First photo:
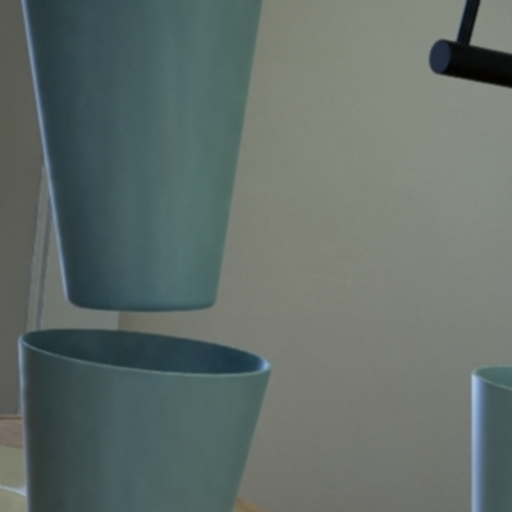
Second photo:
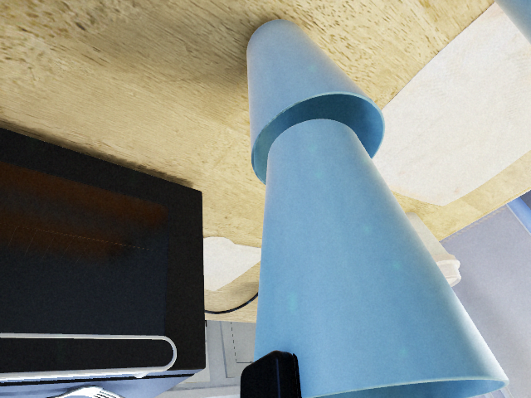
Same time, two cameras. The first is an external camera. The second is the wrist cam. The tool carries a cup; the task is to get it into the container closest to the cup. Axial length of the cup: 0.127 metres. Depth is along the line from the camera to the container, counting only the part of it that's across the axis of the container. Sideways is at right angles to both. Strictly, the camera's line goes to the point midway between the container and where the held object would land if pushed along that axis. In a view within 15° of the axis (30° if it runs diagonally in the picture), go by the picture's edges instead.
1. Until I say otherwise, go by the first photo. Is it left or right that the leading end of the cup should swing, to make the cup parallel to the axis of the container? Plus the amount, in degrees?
Left, 6°

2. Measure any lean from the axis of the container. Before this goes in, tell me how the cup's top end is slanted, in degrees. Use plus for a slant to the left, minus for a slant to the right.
+6°

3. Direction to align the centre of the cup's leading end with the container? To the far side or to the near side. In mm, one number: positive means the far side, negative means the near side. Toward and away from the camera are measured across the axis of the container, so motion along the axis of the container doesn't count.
-15.7

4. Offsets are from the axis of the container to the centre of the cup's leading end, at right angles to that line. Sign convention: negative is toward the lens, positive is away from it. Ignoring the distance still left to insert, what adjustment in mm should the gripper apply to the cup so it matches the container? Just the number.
-15.7

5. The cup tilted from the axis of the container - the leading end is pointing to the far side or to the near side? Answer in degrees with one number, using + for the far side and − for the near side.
-2

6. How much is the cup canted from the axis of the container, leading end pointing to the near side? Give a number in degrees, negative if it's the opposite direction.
+2
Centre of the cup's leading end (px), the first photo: [141, 306]
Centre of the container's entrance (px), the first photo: [148, 350]
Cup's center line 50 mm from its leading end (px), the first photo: [142, 167]
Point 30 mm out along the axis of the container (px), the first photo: [157, 266]
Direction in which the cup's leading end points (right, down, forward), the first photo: [-0.03, 0.99, 0.12]
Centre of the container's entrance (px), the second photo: [318, 150]
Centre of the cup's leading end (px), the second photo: [312, 153]
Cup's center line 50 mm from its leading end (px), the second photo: [329, 224]
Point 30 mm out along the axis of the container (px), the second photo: [333, 186]
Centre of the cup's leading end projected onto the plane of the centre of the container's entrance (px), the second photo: [306, 137]
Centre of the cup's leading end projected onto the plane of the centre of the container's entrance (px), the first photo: [137, 342]

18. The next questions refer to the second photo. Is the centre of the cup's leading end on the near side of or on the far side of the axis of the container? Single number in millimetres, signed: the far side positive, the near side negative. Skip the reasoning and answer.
-15.7

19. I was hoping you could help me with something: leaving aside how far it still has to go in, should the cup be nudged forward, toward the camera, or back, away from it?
back

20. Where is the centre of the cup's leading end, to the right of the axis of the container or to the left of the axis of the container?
Left

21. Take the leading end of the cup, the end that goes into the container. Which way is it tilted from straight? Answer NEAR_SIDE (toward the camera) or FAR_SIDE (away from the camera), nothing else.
FAR_SIDE
